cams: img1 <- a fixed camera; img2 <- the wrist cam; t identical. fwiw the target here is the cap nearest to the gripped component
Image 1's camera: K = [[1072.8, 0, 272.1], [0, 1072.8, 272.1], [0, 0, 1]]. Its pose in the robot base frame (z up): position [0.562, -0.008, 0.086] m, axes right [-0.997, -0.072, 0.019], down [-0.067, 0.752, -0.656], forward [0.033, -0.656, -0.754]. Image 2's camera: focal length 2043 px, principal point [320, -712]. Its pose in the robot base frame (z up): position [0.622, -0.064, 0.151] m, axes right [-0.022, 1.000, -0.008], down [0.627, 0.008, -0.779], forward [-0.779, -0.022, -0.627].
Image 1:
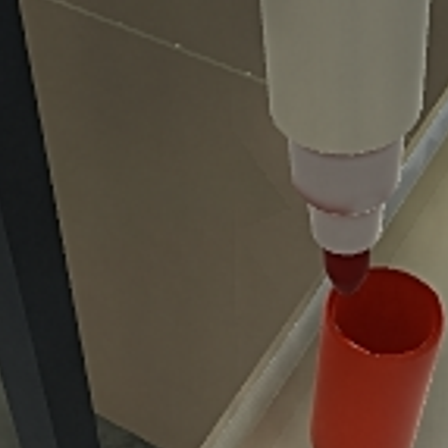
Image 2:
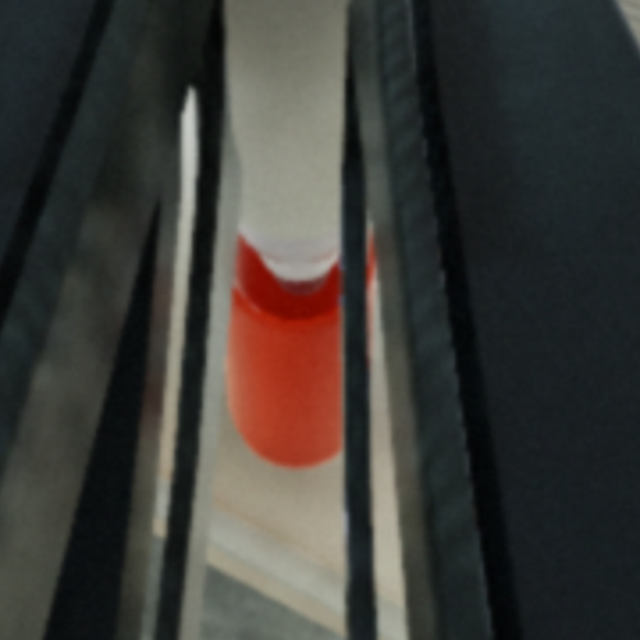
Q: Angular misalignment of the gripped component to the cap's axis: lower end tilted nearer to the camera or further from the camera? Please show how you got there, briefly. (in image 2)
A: If it were straight, the gripped component would be seen about 25° from end-on
It's seen about 21° from end-on
Its upper end leans 25 - 21 = 4° nearer to the camera, so its lower end points further from the camera
=> further
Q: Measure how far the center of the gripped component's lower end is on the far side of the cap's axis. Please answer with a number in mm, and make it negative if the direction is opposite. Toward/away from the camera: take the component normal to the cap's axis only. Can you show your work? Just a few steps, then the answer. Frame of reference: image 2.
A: Image 2: lower end at [302, 283], cap at [297, 252]
Image 1: lower end at [347, 290], cap at [385, 311]
Let g be the gap along the axis, d the offset away from image 2's camera, and s the offset to the right in image 2
s ≈ 0.2 mm
In image 2 it looks -1.9 mm out along the axis: 0.44 g + 0.9 d = -1.9
In image 1 it looks 1.3 mm out along the axis: 0.64 g + 0.13 d - 0.76 s = 1.3
Solving: g = 3.0 mm, d = -3.6 mm
=> -3.6
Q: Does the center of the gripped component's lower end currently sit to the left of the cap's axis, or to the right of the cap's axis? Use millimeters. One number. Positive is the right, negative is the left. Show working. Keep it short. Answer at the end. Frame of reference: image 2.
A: Lower end at [302, 283], cap at [297, 252]
Gap along the axis ≈ 3.0 mm
Pushed straight in, it lands at [302, 305]
Its miss has a component of 3.6 px to the right
Scale that way ≈ 14.85 px/mm
Offset = 3.6 / 14.85 = 0.2 mm
=> 0.2
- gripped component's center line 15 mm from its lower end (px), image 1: [345, 160]
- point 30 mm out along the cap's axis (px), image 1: [429, 27]
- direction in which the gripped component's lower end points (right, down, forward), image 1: [0.06, 0.66, 0.75]
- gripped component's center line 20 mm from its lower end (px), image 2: [295, 149]
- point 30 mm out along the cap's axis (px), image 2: [290, 5]
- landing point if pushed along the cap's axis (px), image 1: [344, 312]
